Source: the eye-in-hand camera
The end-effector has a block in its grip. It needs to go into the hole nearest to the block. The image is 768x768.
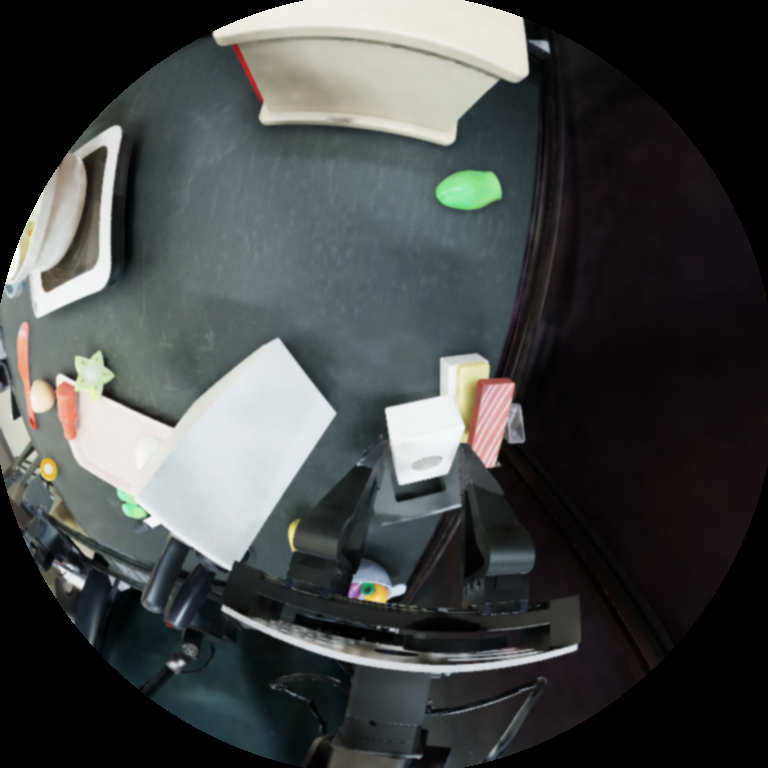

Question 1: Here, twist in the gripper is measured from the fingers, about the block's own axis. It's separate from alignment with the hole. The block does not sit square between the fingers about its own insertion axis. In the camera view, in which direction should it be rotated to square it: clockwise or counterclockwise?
Clockwise

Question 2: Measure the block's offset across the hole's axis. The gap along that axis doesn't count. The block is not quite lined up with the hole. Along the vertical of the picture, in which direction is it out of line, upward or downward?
Upward

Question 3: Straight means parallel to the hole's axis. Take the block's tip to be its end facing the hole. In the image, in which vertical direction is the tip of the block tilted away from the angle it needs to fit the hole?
Down

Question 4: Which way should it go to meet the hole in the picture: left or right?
Left

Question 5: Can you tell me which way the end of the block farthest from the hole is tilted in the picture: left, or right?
Left

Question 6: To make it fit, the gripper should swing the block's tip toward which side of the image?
Left

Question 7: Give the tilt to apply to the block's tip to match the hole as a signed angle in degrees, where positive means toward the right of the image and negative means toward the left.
-3°
